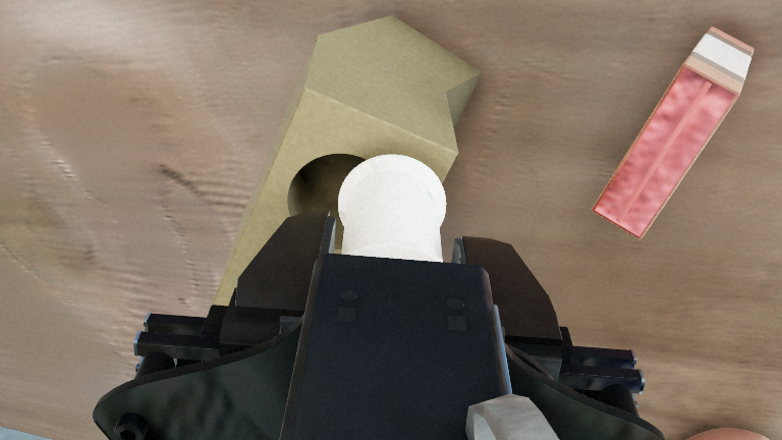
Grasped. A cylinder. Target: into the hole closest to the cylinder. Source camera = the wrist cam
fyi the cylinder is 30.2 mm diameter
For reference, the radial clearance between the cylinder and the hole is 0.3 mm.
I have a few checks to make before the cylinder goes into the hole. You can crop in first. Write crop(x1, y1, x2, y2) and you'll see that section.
crop(260, 70, 620, 430)
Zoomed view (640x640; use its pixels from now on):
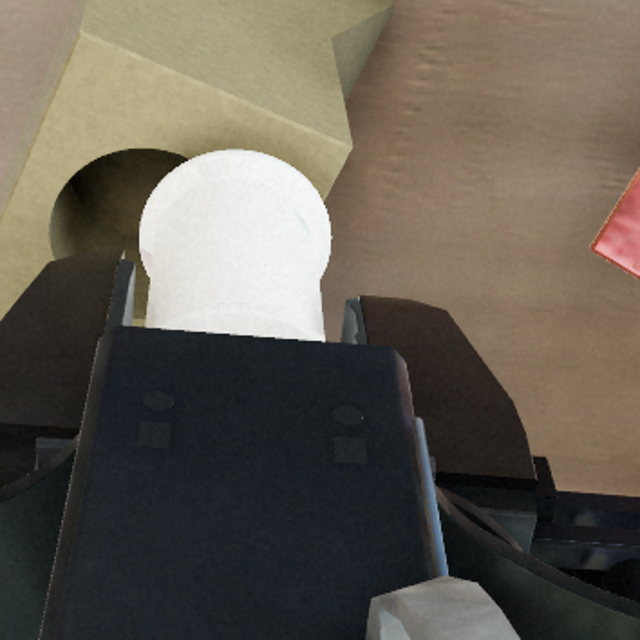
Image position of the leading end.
(235, 236)
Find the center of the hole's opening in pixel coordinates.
(144, 236)
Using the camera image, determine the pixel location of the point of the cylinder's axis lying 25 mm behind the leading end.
(234, 315)
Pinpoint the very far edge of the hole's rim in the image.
(142, 319)
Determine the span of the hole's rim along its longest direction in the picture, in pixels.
191 px
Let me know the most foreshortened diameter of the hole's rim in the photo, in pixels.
170 px
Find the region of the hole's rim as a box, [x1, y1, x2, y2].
[49, 148, 240, 319]
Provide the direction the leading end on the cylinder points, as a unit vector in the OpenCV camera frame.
[0.00, -0.47, 0.88]
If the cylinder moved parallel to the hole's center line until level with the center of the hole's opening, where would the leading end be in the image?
(234, 224)
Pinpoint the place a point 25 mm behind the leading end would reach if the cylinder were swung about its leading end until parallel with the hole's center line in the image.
(236, 315)
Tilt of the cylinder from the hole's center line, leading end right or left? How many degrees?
Right, 1°
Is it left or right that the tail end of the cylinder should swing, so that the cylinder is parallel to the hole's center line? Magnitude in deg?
Right, 1°
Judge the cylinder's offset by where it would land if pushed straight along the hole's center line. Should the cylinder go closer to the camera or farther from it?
Farther
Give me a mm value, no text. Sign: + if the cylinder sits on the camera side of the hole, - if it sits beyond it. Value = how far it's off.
3
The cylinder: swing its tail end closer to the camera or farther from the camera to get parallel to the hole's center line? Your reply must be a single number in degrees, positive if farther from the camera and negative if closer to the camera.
0
